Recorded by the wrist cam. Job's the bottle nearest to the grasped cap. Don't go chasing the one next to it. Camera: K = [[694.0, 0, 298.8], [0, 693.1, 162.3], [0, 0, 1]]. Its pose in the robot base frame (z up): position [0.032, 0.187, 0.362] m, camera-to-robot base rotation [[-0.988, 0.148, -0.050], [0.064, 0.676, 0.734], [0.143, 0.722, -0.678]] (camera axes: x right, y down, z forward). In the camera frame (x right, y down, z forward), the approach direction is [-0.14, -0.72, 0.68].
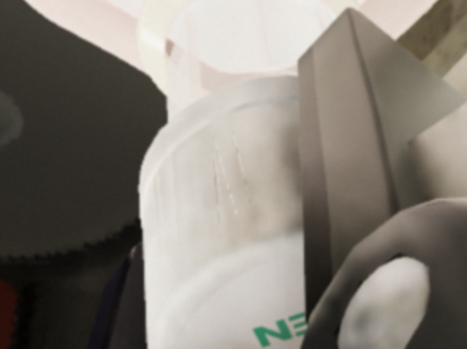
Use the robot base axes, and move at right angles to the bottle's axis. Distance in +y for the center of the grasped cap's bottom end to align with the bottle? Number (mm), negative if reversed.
+1.7

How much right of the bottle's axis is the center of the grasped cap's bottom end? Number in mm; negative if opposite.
-0.1

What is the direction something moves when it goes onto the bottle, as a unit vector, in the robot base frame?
[0.00, 0.00, -1.00]

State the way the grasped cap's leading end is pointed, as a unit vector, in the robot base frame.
[0.03, 0.16, -0.99]

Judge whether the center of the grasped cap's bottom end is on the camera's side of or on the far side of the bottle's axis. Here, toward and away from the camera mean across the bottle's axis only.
Camera's side

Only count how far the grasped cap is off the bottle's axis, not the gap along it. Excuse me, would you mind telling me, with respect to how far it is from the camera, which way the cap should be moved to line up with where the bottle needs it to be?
Farther from the camera

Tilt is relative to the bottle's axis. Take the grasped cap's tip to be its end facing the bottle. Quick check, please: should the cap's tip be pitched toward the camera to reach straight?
Yes

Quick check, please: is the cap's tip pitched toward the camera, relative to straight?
No
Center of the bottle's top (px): (274, 147)
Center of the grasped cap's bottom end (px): (280, 191)
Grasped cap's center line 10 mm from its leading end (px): (294, 254)
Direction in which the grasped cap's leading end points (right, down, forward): [-0.16, -0.60, 0.78]
